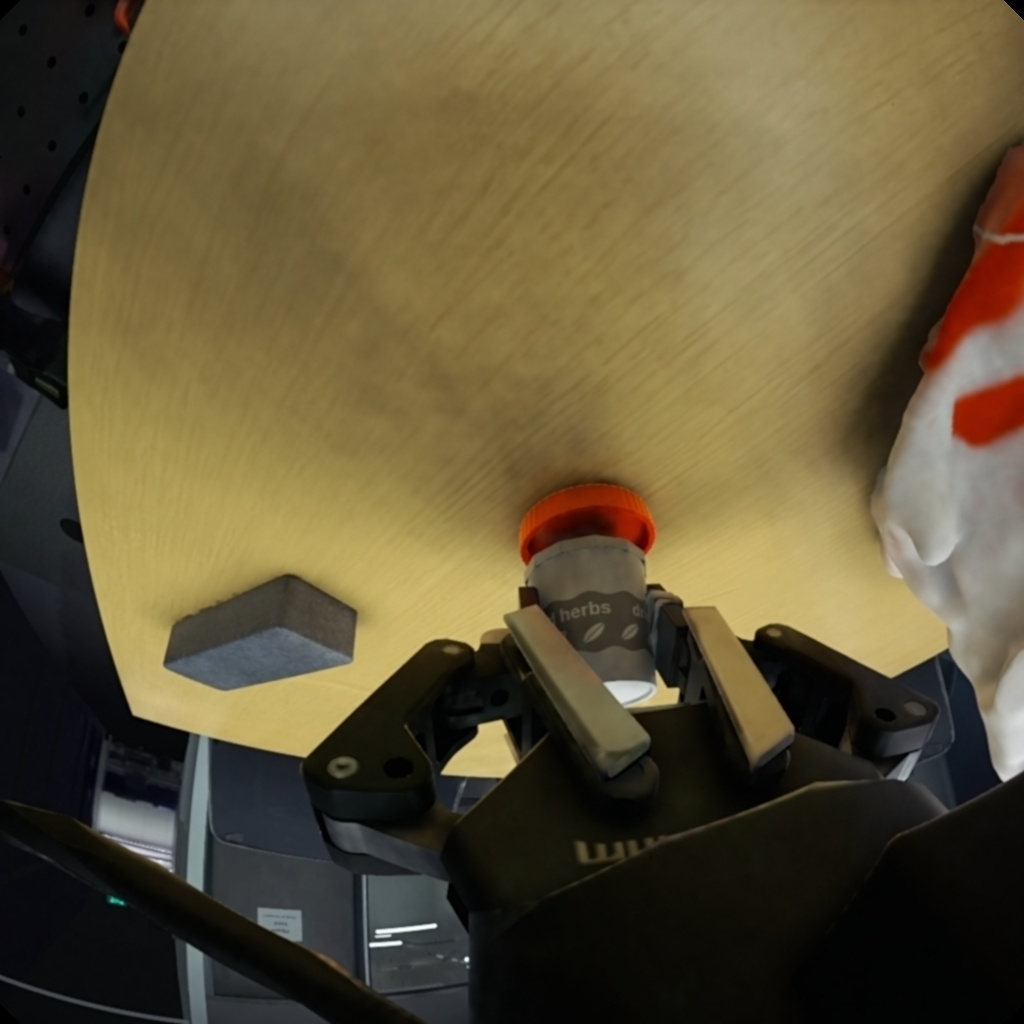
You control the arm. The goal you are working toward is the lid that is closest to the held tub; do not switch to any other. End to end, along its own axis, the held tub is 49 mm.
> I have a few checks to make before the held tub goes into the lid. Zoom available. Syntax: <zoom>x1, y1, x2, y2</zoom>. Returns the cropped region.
<zoom>470, 430, 710, 670</zoom>
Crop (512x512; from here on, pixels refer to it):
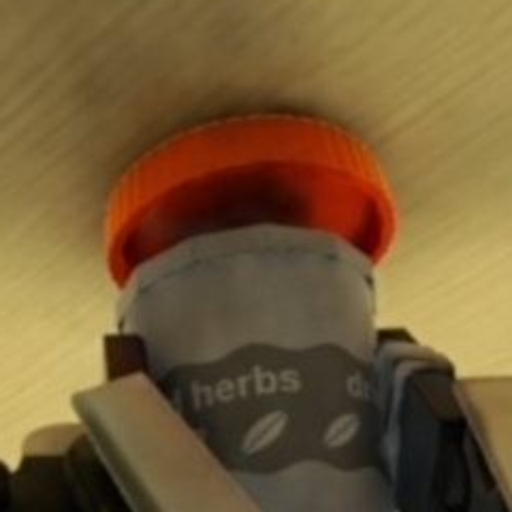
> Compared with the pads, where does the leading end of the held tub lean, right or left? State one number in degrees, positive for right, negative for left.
-1
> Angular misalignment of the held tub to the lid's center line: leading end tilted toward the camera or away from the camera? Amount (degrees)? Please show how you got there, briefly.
If it were straight, the held tub would be seen about 60° from end-on
It's seen about 60° from end-on
Its back end leans 60 - 60 = 0°
Answer: 0°
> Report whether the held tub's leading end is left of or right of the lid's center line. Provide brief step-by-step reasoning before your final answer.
Leading end at (246, 299), lid at (253, 251)
Gap along the axis ≈ 7.6 mm
Pushed straight in, it lands at (239, 262)
Its miss has a component of 15.5 px left
Scale that way ≈ 5.65 px/mm
Offset = 15.5 / 5.65 = 2.7 mm
Answer: Left
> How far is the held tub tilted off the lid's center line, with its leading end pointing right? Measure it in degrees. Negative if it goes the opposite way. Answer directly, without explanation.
1
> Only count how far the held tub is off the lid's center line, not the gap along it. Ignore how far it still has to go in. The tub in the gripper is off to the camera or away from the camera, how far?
Away from the camera, 2.9 mm.
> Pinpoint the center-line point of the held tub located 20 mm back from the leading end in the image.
(260, 402)
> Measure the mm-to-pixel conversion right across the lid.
5.7
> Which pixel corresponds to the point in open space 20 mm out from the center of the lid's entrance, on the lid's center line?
(271, 351)
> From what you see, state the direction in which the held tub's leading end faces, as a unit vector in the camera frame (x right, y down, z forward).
[-0.04, -0.79, 0.61]
